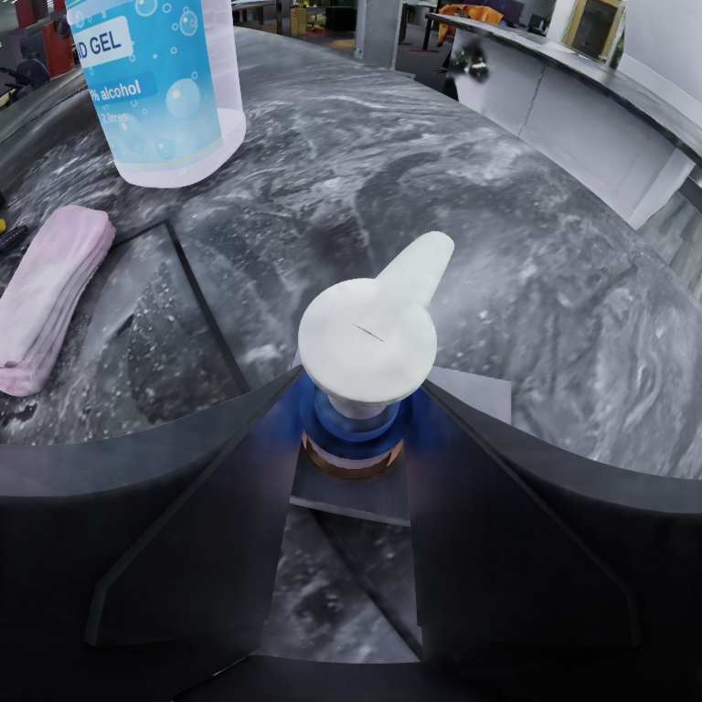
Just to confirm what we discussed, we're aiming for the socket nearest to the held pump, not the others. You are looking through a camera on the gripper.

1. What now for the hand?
Tilt the held pump's top 3 degrees away from the viewer, pivoting on its lower end. Then push it straight in.
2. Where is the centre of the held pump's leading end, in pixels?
[353, 421]
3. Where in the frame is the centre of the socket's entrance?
[353, 427]
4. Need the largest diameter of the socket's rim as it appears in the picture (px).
104 px
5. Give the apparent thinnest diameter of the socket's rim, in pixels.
98 px
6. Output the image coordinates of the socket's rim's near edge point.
[342, 477]
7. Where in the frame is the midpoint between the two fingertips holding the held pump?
[353, 378]
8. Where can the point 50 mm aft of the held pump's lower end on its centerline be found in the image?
[365, 351]
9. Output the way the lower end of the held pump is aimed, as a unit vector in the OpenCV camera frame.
[-0.04, 0.44, 0.90]
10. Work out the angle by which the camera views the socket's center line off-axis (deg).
17 degrees
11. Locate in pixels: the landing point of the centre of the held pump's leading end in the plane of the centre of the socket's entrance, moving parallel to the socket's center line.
[353, 426]
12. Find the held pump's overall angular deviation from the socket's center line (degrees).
3 degrees
